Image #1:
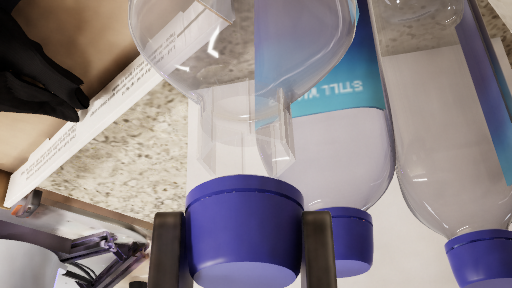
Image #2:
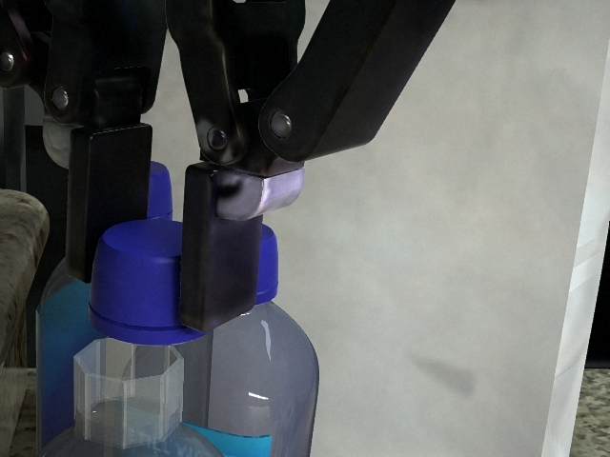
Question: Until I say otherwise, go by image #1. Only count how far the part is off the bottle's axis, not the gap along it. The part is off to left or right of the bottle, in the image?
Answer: Left

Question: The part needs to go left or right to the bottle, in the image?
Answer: Right

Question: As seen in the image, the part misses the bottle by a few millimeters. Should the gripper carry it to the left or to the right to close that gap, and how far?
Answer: To the right, 0.7 mm

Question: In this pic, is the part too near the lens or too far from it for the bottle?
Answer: Too far

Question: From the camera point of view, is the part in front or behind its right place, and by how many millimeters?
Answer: Behind, 7.6 mm
